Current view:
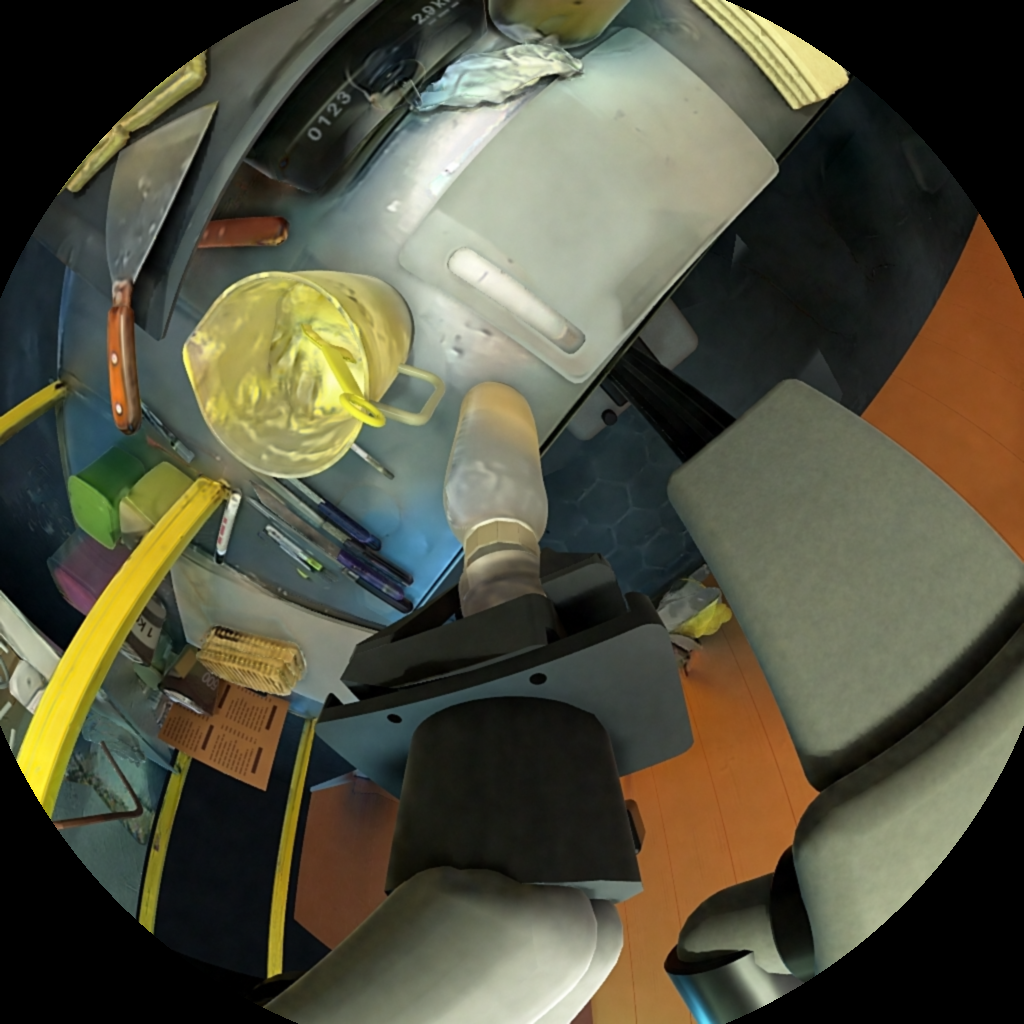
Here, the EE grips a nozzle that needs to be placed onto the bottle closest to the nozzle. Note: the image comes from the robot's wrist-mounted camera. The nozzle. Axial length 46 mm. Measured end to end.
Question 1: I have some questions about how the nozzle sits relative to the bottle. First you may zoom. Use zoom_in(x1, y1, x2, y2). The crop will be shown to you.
zoom_in(410, 530, 570, 690)
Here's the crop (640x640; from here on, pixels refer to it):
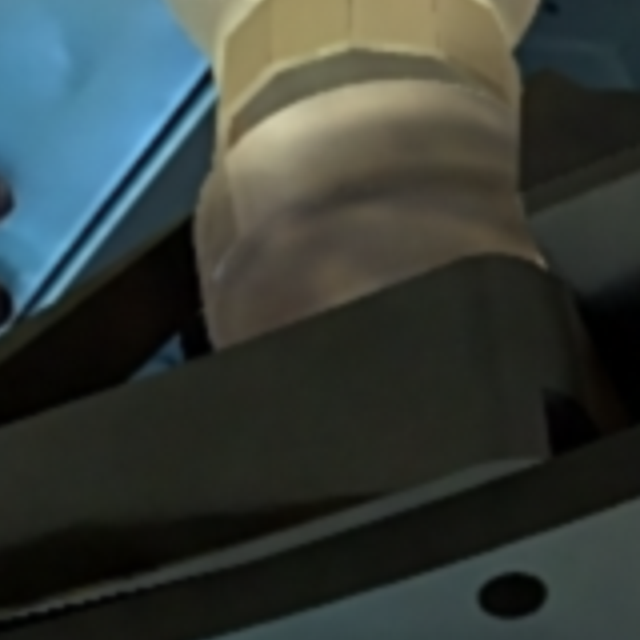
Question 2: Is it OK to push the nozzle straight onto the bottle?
No. Swing the nozzle's tail end 5° left, pivoting on its leading end. Then push it straight on.
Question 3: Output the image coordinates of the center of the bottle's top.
[370, 160]
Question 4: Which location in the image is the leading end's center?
[375, 207]
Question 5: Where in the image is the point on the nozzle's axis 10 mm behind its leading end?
[385, 270]
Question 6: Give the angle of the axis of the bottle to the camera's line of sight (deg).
45°
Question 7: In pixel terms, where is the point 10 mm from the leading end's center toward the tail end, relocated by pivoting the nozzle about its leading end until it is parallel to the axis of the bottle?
[377, 270]
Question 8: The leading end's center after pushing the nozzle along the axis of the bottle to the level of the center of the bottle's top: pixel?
[373, 160]
